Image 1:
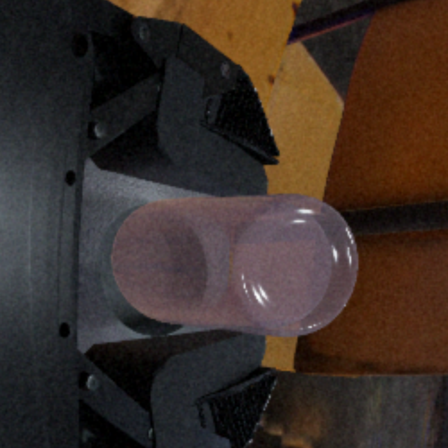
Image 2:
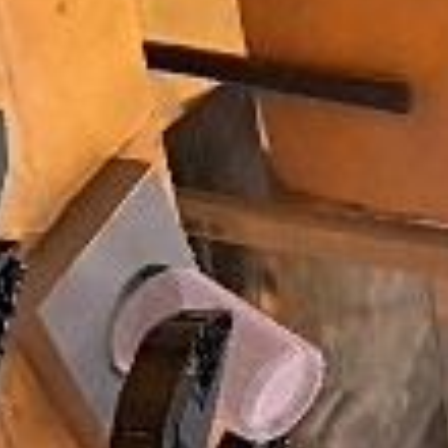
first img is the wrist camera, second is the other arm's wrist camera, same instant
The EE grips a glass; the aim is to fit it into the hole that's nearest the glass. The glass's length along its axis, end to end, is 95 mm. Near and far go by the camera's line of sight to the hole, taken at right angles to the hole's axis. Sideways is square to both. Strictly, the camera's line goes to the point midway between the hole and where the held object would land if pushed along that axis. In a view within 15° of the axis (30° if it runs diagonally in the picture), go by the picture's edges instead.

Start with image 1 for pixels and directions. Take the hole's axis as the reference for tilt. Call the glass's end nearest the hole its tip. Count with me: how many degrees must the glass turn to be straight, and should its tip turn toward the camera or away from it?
17 degrees, toward the camera.
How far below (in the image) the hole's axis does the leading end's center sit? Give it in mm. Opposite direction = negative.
-6.3
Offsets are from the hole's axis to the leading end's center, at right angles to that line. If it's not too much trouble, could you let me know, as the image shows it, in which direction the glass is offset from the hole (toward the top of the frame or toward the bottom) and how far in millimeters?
Toward the top of the frame, 6.3 mm
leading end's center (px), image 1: [176, 261]
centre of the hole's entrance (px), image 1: [158, 273]
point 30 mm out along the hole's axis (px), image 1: [202, 277]
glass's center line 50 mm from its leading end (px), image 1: [232, 265]
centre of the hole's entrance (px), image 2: [145, 323]
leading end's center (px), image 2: [160, 320]
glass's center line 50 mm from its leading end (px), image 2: [225, 360]
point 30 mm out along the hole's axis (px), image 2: [191, 334]
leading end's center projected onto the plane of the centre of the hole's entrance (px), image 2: [140, 315]
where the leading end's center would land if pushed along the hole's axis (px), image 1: [159, 259]
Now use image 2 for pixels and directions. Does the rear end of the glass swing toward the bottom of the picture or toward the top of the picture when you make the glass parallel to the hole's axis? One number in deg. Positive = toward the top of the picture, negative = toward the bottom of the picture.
+14
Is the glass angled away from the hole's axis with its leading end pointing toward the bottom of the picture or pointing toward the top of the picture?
up
